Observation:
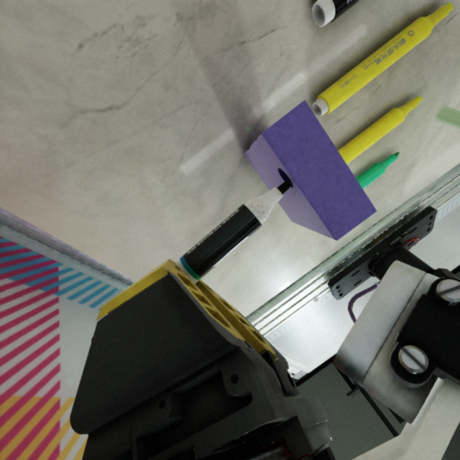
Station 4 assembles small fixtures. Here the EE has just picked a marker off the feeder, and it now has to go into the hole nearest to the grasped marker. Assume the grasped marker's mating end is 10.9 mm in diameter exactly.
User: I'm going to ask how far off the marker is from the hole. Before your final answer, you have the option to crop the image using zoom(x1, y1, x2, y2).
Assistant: zoom(220, 150, 320, 250)
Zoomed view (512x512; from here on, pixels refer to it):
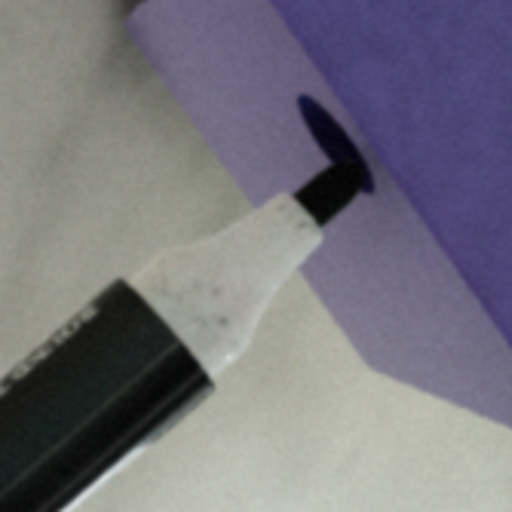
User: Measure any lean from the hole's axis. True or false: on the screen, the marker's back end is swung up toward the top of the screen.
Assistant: False
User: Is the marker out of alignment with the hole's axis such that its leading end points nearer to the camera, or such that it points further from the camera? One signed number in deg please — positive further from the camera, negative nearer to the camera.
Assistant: +1
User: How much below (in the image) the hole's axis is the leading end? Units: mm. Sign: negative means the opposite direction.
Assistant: +3.3
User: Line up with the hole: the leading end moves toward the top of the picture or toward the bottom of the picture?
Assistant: Up
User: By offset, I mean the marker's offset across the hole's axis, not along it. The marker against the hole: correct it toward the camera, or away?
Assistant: away
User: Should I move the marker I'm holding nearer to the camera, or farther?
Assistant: I should move it farther.
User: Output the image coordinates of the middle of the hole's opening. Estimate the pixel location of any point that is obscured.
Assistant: (335, 144)
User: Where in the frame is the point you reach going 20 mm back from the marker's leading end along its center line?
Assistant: (211, 294)
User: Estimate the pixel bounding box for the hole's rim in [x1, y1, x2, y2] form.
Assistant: [297, 93, 375, 194]
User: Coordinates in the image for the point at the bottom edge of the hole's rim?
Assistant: (372, 194)
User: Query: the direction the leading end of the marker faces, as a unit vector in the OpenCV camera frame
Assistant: [0.76, -0.65, -0.03]
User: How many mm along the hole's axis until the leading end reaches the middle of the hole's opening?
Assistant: 1.0 mm
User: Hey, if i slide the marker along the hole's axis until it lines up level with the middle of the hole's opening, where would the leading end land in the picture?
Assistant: (367, 160)
